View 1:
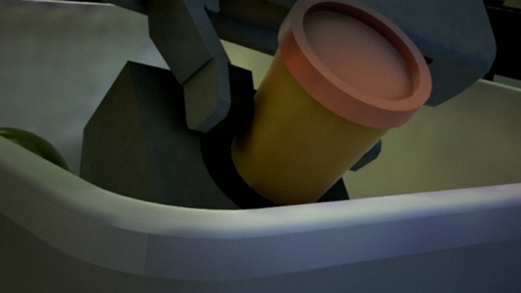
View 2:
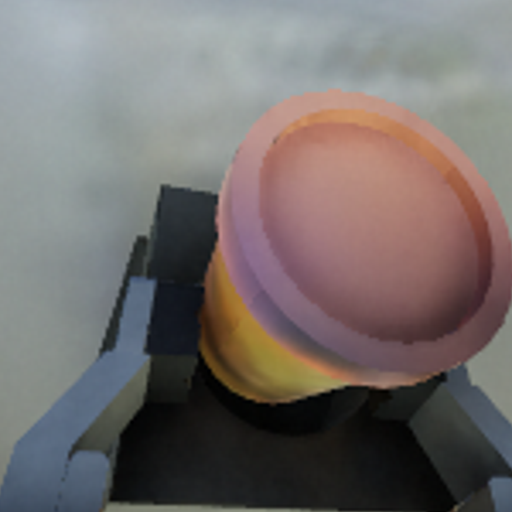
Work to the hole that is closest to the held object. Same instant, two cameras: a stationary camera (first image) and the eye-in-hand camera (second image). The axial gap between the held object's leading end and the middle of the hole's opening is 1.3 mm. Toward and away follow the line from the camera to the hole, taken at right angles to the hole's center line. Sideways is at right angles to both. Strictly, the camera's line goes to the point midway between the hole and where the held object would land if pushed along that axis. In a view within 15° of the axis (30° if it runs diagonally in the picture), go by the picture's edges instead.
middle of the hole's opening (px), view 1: [263, 166]
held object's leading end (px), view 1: [277, 165]
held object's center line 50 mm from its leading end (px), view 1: [354, 61]
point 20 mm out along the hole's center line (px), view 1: [295, 128]
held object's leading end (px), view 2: [269, 322]
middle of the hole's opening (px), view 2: [289, 325]
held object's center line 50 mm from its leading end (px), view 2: [368, 223]
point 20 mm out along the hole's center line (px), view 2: [317, 291]
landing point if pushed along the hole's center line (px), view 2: [267, 324]
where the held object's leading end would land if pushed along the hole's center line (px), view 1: [275, 168]

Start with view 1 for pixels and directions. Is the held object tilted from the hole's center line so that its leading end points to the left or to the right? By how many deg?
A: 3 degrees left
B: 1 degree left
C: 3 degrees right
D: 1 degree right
C

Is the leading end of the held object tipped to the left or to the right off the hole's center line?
right

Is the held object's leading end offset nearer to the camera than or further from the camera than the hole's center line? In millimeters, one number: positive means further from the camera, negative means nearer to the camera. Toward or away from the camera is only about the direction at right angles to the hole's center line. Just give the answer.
3.8

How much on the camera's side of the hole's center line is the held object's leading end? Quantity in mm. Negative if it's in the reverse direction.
-3.8

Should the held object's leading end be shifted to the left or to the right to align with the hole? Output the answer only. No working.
left

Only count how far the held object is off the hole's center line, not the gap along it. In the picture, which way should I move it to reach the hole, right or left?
left

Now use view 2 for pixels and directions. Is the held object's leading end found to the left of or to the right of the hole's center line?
left
